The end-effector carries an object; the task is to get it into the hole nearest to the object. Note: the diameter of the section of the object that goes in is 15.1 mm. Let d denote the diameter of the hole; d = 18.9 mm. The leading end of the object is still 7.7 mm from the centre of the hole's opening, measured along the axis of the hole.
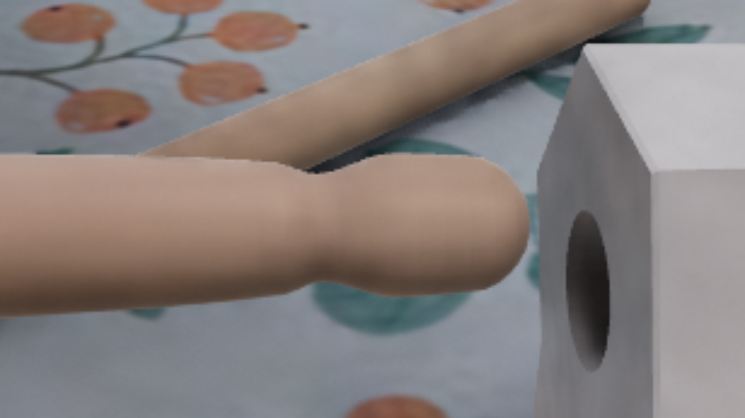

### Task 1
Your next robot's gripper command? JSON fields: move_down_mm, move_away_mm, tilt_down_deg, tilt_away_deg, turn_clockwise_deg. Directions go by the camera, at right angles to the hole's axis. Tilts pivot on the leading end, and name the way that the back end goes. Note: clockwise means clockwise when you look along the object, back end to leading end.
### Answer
{"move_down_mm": 8.0, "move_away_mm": 5.6, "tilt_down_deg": 0, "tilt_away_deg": 2, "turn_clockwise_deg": 0}
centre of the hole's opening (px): [586, 291]
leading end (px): [529, 222]
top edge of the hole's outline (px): [583, 209]
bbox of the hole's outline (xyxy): [566, 210, 610, 372]
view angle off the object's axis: 76 degrees
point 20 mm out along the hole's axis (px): [415, 300]
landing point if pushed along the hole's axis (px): [597, 220]
